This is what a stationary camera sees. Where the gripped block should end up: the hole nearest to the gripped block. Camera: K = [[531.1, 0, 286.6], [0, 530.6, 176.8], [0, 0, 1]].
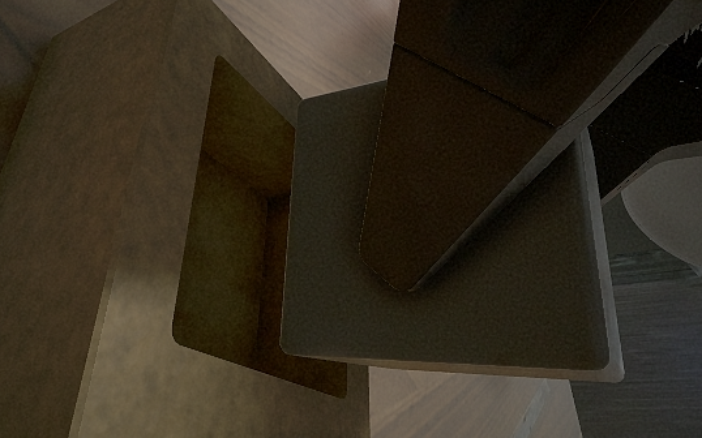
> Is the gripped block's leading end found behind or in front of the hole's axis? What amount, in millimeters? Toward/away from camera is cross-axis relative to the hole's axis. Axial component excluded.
20.9 mm behind

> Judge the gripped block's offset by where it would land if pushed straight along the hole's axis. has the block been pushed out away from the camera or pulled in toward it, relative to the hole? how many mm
pushed out away from the camera, 20.9 mm

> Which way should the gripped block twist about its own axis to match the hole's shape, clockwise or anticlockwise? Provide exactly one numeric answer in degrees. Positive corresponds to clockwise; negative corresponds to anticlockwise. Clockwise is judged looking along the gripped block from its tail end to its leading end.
8

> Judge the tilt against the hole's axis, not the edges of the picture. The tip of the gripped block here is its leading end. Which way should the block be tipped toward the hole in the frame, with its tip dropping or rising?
dropping

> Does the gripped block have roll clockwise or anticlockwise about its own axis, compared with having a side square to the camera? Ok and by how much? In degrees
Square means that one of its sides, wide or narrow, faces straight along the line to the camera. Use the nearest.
15° clockwise

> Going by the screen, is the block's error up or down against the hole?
The error is down on the screen.

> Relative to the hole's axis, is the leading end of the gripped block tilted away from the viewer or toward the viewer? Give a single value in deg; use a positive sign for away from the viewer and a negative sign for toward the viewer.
2

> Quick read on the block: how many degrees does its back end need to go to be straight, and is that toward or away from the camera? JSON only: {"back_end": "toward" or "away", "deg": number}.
{"back_end": "away", "deg": 2}

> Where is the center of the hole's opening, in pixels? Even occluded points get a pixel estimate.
(285,235)

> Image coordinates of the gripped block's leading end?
(345,245)

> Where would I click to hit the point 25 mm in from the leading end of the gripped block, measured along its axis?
(448,237)

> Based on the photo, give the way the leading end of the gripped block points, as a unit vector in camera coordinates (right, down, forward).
[-0.84, 0.13, 0.52]

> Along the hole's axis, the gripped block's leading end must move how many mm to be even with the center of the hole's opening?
3.7 mm

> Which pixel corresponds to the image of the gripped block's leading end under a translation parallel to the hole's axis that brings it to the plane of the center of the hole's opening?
(331,247)
